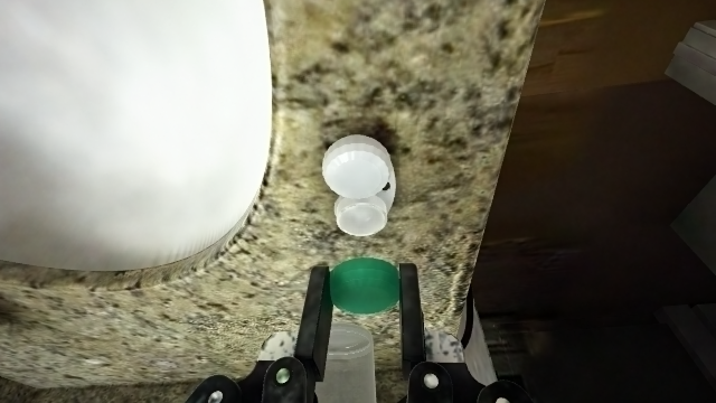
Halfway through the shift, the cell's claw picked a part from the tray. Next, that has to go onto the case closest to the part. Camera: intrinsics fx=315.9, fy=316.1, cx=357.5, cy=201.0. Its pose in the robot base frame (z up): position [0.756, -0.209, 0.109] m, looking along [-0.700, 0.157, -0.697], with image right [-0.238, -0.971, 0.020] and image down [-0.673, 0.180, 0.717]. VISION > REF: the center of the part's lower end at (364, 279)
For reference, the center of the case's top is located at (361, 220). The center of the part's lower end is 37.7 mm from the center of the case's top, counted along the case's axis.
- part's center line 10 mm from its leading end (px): (365, 300)
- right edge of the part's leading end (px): (401, 278)
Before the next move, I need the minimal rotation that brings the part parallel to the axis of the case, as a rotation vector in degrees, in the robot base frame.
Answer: [0, -3, 0]
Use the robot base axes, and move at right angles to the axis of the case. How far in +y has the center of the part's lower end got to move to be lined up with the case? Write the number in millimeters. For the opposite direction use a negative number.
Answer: 1.1
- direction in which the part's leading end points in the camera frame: [-0.01, -0.68, 0.74]
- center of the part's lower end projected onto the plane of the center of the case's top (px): (362, 214)
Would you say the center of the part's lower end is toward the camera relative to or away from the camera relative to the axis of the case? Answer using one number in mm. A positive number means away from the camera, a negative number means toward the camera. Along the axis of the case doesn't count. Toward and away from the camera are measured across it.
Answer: -4.6
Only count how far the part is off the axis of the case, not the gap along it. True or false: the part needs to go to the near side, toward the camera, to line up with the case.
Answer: False
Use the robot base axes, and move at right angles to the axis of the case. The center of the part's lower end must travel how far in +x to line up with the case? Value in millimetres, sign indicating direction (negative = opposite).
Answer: -4.5
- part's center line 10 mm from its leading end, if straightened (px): (365, 301)
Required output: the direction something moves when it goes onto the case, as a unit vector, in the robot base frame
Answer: [0.00, 0.00, -1.00]
